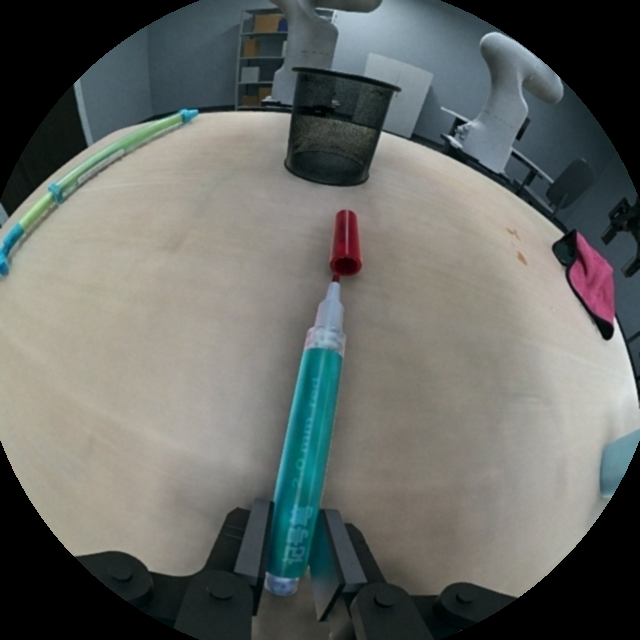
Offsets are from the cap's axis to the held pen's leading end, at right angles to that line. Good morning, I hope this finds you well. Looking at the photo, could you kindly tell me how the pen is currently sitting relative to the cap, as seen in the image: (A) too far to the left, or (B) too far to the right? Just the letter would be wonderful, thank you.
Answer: A
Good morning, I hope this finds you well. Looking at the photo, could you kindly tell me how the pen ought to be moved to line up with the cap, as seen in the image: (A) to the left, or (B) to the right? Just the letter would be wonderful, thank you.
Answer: B
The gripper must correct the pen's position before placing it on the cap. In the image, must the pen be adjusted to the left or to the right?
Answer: To the right
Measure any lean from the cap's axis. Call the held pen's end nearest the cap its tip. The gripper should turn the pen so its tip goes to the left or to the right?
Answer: So the tip goes to the left.
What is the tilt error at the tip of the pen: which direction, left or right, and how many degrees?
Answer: Right, 5°
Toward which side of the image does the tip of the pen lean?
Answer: Right
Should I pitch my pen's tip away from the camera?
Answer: No.
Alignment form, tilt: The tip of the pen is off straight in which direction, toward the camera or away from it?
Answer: The tip is off straight by 2° away from the camera.
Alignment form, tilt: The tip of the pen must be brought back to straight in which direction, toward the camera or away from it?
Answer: The tip must be brought back 2° toward the camera.
